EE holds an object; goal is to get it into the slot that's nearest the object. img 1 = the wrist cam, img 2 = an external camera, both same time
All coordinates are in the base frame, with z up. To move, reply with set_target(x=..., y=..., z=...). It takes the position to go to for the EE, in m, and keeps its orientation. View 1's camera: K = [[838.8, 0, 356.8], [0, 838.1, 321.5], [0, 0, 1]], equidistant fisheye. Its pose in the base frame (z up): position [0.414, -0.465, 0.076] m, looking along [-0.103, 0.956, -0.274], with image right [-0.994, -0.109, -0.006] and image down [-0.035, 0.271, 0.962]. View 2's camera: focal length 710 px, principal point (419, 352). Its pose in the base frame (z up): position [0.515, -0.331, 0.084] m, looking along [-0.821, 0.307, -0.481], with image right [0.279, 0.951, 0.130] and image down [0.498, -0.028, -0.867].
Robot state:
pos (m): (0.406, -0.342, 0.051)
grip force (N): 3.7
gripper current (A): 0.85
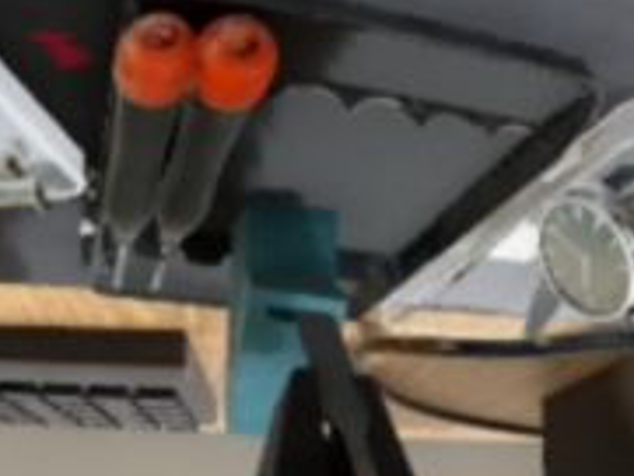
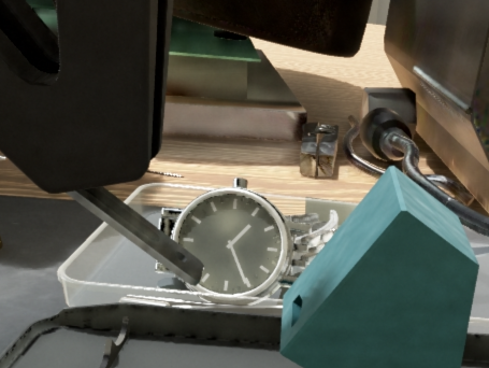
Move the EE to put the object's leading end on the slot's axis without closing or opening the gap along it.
set_target(x=0.409, y=-0.340, z=0.055)
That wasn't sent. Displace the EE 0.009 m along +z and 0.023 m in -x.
set_target(x=0.383, y=-0.342, z=0.060)
